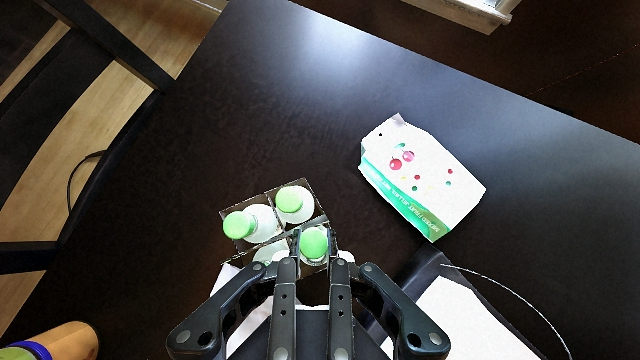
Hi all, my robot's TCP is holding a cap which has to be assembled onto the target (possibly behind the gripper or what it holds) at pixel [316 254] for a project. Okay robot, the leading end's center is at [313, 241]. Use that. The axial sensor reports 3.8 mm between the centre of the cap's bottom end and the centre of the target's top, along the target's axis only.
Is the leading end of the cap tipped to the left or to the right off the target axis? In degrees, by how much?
0.0°
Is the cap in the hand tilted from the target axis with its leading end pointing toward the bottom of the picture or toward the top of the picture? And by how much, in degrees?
down, 0.8°
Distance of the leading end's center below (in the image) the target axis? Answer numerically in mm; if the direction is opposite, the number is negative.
-12.3
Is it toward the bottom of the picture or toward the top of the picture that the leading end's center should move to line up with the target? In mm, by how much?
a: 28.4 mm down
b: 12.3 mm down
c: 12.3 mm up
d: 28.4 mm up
b
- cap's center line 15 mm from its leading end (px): [313, 243]
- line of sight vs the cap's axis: 5.5°
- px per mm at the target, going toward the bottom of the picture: 1.1
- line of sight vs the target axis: 9.7°
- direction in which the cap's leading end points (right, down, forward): [-0.03, 0.20, 0.98]
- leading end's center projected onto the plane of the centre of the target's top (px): [313, 241]
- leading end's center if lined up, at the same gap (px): [316, 255]
